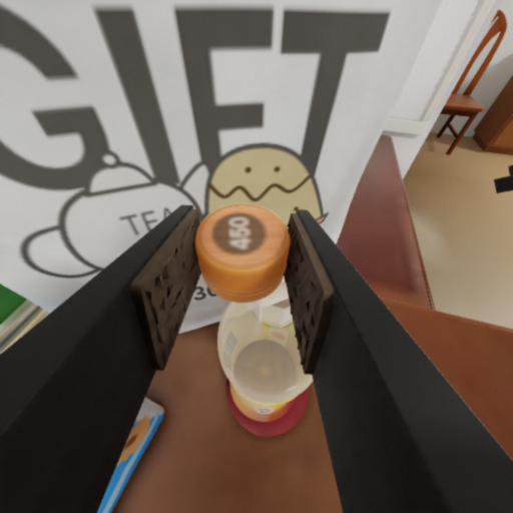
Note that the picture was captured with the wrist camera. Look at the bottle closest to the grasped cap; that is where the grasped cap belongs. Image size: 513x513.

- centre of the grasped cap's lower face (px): x=243, y=265
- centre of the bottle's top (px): x=279, y=283
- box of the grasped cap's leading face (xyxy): [202, 234, 284, 303]
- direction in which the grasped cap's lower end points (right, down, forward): [-0.04, 0.59, 0.80]
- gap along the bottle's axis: 11.3 mm
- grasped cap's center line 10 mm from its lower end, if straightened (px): x=242, y=247
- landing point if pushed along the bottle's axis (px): x=244, y=281
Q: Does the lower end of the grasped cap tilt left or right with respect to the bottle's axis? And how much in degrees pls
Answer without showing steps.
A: 2 degrees left
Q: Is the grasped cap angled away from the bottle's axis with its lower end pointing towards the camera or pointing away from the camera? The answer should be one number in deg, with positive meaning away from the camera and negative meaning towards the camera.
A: 4
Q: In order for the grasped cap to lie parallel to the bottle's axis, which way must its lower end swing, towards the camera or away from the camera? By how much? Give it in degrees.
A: 4 degrees towards
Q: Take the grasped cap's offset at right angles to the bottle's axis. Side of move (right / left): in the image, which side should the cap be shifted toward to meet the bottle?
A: Right
